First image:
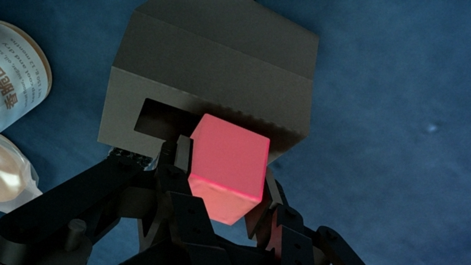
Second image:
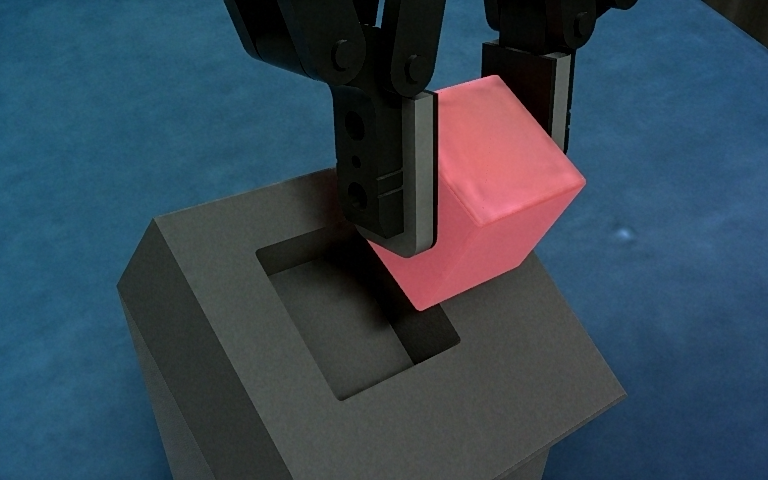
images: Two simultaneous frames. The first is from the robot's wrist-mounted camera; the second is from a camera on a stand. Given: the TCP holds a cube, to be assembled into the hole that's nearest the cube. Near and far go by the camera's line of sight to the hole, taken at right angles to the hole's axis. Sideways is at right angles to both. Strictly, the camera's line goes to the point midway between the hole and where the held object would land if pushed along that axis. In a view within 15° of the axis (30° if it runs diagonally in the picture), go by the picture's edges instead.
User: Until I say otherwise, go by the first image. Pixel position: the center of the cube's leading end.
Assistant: (225, 142)
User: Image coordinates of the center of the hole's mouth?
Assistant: (175, 127)
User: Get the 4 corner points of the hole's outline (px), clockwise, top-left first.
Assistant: (145, 97), (223, 123), (200, 151), (133, 130)
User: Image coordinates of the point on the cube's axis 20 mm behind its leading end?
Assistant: (218, 174)
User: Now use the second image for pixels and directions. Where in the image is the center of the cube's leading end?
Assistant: (429, 234)
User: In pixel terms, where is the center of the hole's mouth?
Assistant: (361, 298)
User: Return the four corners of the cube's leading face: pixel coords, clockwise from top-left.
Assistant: (336, 200), (440, 164), (519, 266), (417, 314)
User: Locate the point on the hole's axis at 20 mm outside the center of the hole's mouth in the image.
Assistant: (401, 258)
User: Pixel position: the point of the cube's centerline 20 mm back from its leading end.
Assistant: (461, 186)
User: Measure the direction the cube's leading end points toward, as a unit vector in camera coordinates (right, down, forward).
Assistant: [-0.34, 0.57, 0.74]
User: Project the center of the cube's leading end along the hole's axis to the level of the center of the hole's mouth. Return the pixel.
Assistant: (422, 241)
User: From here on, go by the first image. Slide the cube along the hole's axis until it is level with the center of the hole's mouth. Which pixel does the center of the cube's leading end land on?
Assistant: (226, 136)
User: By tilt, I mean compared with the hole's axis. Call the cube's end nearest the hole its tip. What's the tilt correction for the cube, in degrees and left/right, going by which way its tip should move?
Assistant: 2° left
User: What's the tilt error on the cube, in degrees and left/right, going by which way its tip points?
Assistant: 2° right
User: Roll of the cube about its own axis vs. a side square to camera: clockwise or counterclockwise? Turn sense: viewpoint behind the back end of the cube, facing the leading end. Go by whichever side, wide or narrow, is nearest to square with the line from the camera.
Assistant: clockwise
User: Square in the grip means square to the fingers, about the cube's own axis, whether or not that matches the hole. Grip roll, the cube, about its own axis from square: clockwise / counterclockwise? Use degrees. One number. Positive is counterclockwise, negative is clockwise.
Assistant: -1
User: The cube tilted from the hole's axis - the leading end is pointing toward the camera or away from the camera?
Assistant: away
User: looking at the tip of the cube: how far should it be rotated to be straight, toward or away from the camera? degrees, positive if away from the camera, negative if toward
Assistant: -8°
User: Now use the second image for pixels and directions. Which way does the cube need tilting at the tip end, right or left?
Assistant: Left
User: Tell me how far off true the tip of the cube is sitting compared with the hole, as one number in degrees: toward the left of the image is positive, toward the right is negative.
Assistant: -8°
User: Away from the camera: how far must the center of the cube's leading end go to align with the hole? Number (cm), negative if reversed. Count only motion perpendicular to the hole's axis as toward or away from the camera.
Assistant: -2.74
